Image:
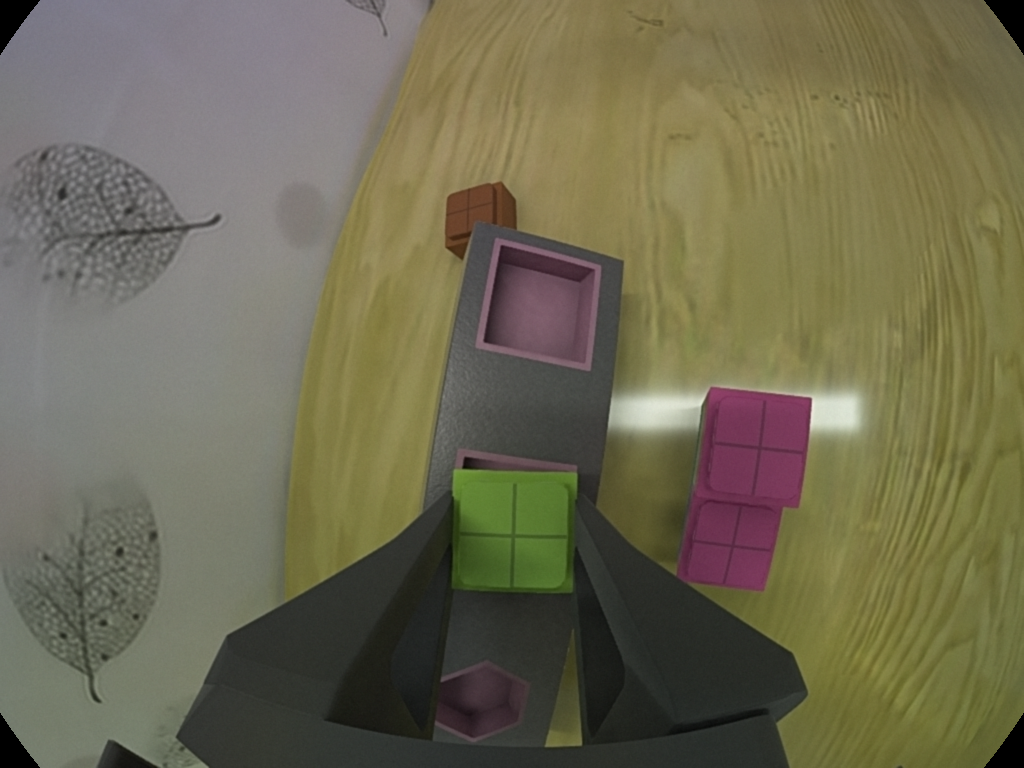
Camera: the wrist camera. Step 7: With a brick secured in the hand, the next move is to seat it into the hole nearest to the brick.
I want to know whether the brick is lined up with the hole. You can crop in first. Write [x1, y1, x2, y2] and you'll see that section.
[350, 400, 610, 660]
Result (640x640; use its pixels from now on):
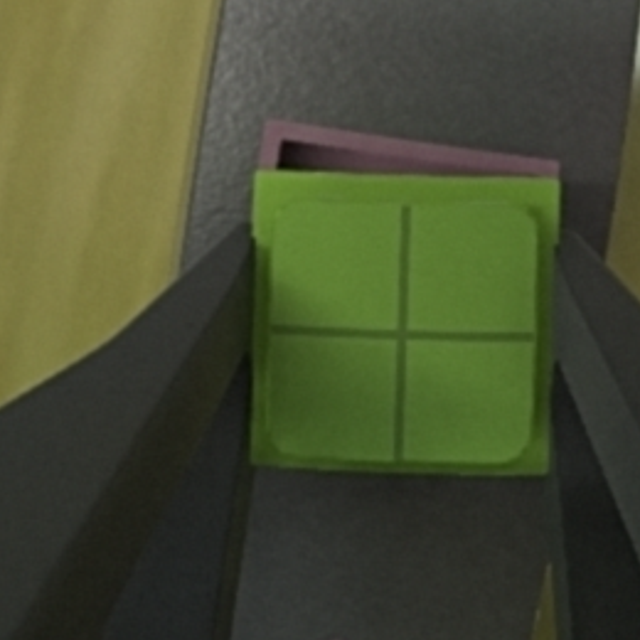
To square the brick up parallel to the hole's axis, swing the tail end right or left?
right
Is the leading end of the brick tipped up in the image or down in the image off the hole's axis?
down
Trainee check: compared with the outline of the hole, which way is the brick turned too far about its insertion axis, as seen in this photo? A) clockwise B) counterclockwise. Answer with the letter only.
B
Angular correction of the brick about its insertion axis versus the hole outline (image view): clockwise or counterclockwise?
clockwise
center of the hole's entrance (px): (395, 292)
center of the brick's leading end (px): (404, 304)
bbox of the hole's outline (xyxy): [240, 138, 543, 428]
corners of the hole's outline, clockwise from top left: (280, 138), (543, 175), (501, 428), (240, 406)
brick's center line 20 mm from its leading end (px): (402, 328)
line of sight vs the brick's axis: 7°
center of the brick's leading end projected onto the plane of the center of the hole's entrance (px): (392, 293)
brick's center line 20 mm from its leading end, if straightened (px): (450, 343)
